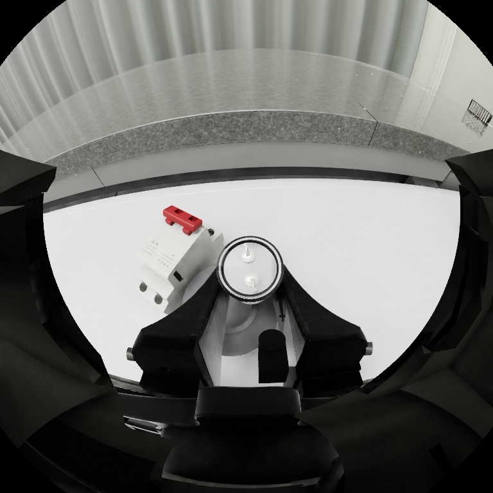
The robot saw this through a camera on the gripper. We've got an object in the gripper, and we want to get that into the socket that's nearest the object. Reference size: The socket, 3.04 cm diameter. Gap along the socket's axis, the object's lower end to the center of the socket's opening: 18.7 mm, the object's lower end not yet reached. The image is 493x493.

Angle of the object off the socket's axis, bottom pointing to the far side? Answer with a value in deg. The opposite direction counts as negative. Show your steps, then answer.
If it were straight, the object would be seen about 20° from end-on
It's seen about 7° from end-on
Its upper end leans 20 - 7 = 13° to the near side, so its bottom points to the far side
So: 13
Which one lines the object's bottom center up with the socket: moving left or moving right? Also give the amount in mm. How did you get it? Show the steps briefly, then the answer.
Bottom at (250, 281), socket at (229, 306)
Gap along the axis ≈ 18.7 mm
Pushed straight in, it lands at (251, 290)
Its miss has a component of 25.3 px right
Scale that way ≈ 1.46 px/mm
Offset = 25.3 / 1.46 = 17.3 mm
So: left, 17.3 mm
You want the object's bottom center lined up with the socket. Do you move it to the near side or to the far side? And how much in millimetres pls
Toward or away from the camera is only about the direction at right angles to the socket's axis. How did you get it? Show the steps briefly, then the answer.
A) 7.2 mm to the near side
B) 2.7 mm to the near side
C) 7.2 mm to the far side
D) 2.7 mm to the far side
Bottom at (250, 281), socket at (229, 306)
Gap along the axis ≈ 18.7 mm
Pushed straight in, it lands at (251, 290)
Its miss has a component of 10.1 px to the far side
Scale that way ≈ 1.4 px/mm
Offset = 10.1 / 1.4 = 7.2 mm
So: A
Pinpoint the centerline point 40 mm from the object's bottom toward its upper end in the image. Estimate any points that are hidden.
(250, 269)
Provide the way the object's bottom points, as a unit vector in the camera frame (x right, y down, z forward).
[0.03, 0.29, 0.96]
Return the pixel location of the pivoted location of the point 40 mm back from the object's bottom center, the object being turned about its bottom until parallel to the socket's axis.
(249, 250)
